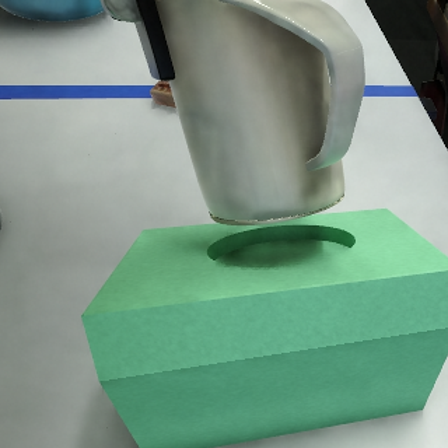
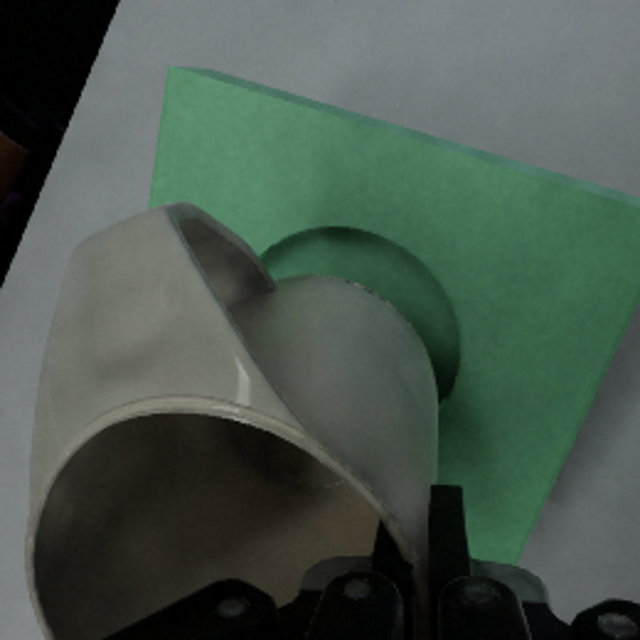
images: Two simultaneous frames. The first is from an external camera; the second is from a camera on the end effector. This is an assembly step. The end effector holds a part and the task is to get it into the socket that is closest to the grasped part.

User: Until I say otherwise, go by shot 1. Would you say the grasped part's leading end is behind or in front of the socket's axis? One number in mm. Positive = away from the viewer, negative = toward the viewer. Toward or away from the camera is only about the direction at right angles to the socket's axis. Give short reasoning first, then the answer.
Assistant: Shot 1: leading end at (279, 203), socket at (283, 243)
Shot 2: leading end at (316, 387), socket at (340, 344)
Let g be the gap along the axis, d the offset away from shot 1's camera, and s the offset to the right in shot 1
s ≈ 0.1 mm
In shot 1 it looks 22.6 mm out along the axis: 0.96 g + 0.28 d = 22.6
In shot 2 it looks 15.7 mm out along the axis: 0.42 g + 0.86 d + 0.27 s = 15.7
Solving: g = 21.3 mm, d = 7.8 mm
Answer: 7.8

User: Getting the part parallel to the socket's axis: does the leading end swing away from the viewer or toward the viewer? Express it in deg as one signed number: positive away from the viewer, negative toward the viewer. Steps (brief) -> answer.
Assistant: If it were straight, the part would be seen about 78° from end-on
It's seen about 76° from end-on
Its rear end leans 78 - 76 = 2° toward the viewer, so its leading end points away from the viewer
Answer: -2

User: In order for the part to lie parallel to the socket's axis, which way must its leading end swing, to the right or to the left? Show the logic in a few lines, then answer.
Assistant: Leading end at (279, 203)
50 mm back along its center line: (259, 112)
If it were straight, that would be at (269, 111)
The difference has a component of 9.2 px to the left
At about 1.92 px/mm, that's 9.2 / 1.92 = 4.8 mm
Its rear end leans asin(4.8 / 50) = 6° that way, so its leading end points to the right
Answer: Left
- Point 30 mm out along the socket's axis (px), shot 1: (277, 191)
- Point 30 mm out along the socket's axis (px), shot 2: (315, 377)
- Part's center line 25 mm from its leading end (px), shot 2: (300, 420)
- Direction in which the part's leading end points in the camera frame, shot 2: [0.15, -0.33, 0.93]
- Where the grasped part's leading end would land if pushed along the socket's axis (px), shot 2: (334, 363)
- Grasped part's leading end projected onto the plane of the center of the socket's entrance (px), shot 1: (282, 239)

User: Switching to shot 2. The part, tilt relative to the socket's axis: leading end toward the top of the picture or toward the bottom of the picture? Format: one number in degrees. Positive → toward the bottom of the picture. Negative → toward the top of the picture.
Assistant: 1

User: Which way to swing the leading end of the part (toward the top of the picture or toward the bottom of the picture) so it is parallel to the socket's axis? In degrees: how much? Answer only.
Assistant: 1° up
